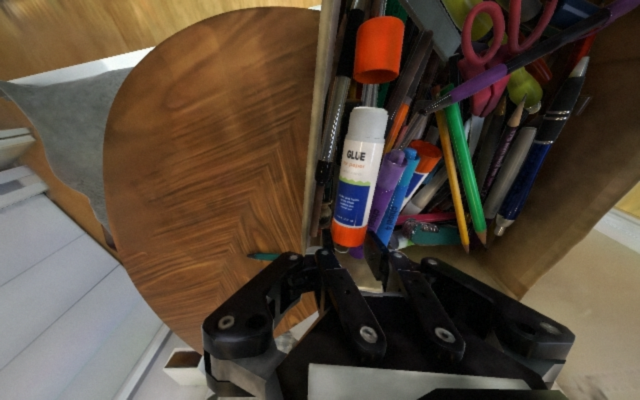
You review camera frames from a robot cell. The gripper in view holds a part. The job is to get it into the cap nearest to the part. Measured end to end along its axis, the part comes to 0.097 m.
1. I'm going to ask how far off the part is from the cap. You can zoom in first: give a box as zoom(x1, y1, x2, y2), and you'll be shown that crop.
zoom(300, 30, 510, 240)
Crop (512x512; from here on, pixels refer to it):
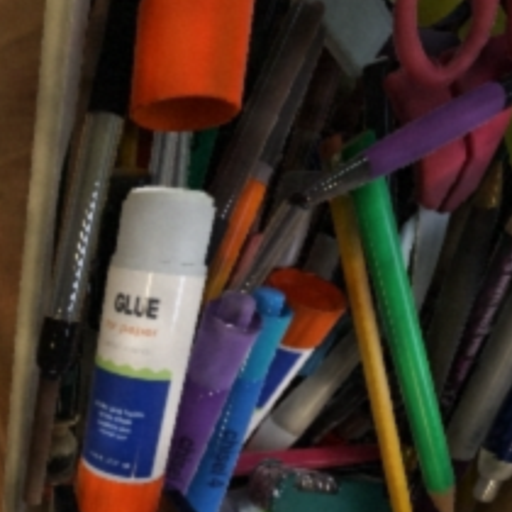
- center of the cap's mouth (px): x=183, y=115
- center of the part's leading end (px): x=170, y=192
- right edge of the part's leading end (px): x=214, y=195
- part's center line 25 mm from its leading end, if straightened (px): x=162, y=290
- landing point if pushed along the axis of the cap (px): x=177, y=112
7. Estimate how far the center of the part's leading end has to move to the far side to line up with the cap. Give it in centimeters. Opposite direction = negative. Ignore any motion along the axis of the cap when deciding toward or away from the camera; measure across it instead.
+0.25
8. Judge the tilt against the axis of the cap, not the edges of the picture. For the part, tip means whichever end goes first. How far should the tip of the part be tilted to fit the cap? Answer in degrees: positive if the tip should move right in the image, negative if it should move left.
-5°
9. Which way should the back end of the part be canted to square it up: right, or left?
It should be canted right.
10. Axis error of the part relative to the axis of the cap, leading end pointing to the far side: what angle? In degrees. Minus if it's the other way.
-4
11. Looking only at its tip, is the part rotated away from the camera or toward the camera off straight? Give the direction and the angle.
Toward the camera, 4°
